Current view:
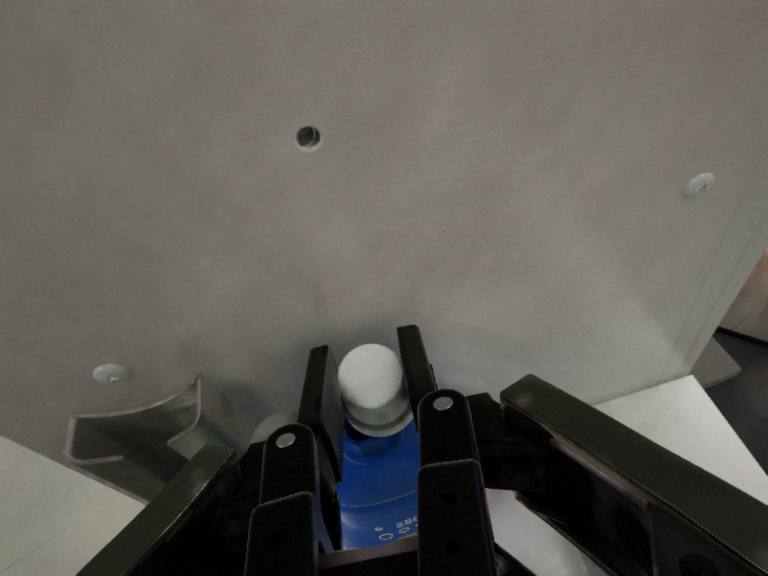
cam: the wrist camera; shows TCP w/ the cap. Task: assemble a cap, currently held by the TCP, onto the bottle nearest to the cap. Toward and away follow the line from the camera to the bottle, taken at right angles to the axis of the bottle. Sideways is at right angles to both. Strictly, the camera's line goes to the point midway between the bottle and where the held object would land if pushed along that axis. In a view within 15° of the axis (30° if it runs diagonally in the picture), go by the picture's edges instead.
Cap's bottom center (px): (379, 398)
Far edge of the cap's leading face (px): (362, 366)
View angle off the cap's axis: 19°
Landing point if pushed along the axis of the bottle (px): (386, 412)
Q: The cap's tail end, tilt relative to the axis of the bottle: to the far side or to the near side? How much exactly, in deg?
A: Near side, 9°
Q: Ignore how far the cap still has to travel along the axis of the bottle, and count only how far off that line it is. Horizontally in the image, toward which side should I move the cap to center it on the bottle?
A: The left.
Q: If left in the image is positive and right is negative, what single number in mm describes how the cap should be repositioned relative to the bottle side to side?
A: +8 mm
